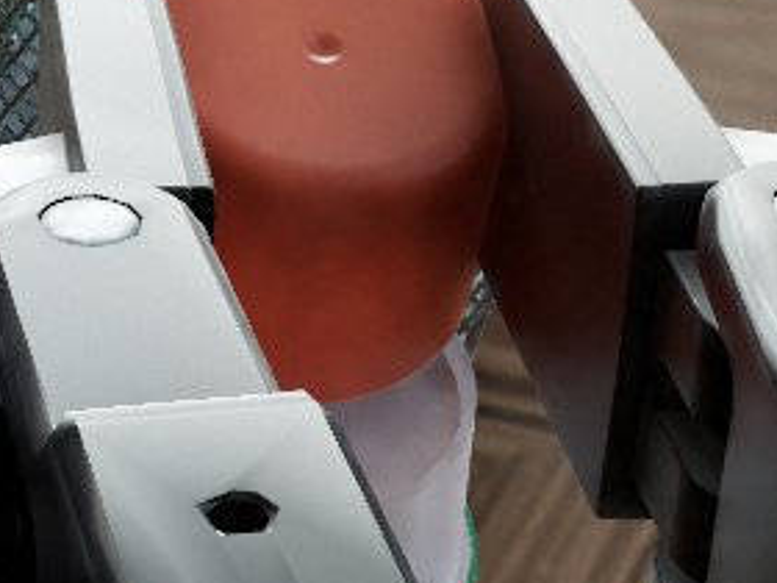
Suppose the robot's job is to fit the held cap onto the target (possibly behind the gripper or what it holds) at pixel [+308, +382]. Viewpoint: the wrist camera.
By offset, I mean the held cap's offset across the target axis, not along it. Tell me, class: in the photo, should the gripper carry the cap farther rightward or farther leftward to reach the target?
It should carry it farther rightward.

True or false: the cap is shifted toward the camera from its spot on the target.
False

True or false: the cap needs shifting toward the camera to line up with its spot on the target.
True

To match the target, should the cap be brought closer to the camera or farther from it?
Closer

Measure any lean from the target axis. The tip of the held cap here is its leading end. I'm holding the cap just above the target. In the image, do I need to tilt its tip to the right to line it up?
Yes
